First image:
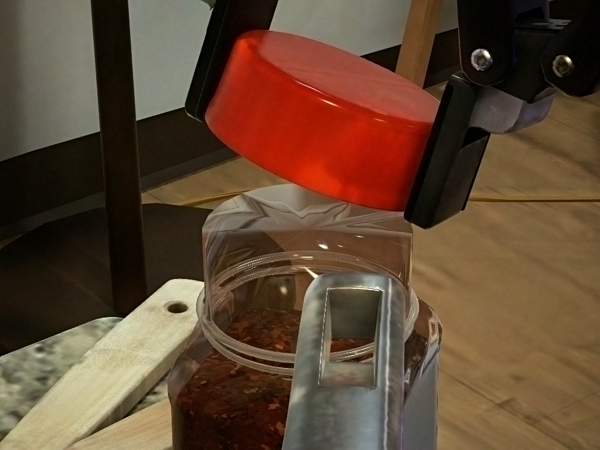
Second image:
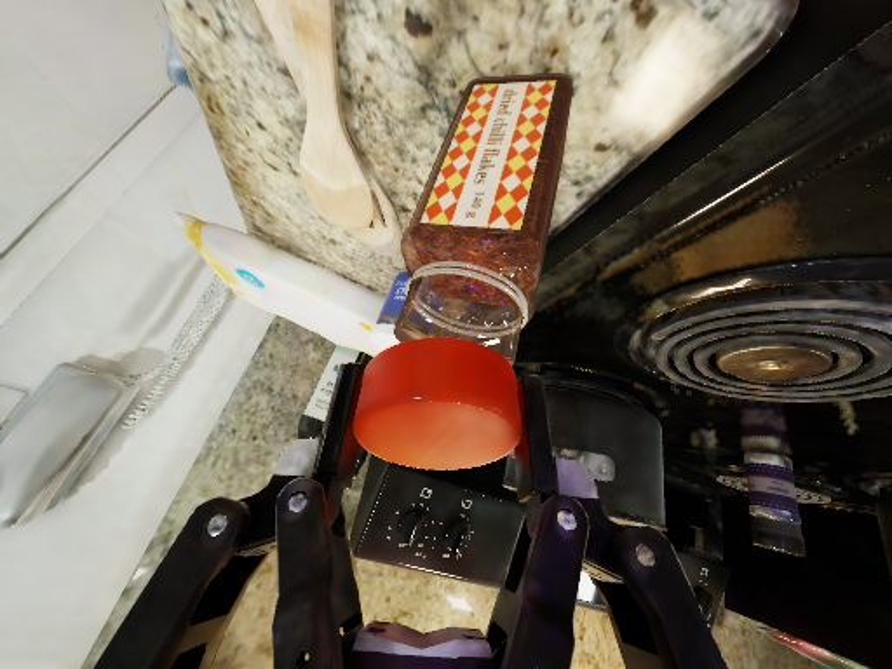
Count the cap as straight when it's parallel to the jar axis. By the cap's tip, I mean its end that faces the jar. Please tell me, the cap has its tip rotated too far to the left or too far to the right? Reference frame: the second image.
Too far to the left.
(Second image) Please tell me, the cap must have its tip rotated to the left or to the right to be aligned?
To the right.
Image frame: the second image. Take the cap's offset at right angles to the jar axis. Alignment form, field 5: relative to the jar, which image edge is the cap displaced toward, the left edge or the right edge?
Left edge
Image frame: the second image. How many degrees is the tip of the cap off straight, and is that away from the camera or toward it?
20.5°, away from the camera
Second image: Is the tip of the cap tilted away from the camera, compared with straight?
Yes
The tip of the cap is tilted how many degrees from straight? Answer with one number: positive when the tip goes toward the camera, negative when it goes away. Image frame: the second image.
-20.5°
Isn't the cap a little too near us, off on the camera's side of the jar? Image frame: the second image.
Yes
